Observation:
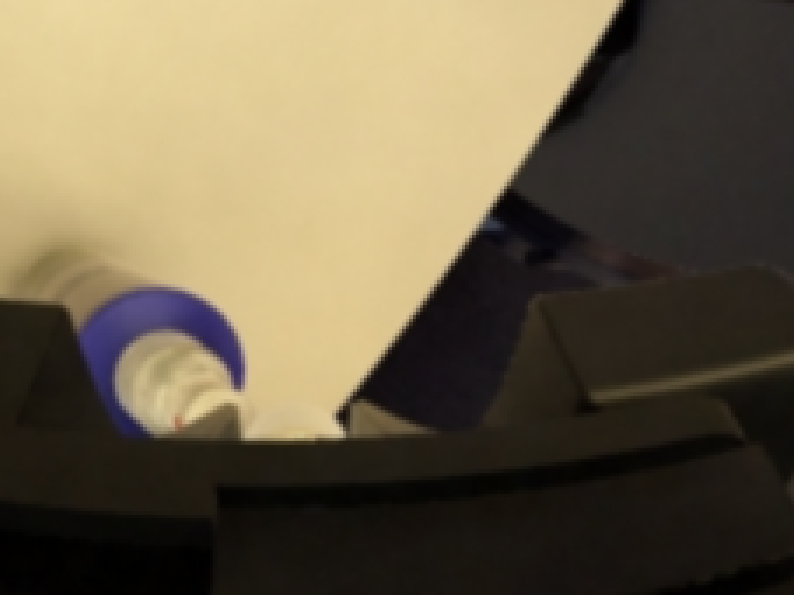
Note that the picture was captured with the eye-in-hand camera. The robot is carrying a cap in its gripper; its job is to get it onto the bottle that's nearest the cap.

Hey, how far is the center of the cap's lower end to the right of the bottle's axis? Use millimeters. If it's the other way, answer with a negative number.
9.9
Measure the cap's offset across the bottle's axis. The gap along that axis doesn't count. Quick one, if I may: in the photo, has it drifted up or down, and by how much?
Down, 2.7 mm
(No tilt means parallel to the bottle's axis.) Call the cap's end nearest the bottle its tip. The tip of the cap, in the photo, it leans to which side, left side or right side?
right
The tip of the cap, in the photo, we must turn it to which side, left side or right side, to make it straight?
left
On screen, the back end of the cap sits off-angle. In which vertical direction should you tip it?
Down
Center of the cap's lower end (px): (295, 452)
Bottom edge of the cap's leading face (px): (295, 501)
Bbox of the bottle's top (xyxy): [184, 388, 257, 459]
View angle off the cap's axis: 10.9°
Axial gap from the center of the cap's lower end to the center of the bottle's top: 17.5 mm
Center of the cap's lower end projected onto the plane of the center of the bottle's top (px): (262, 431)
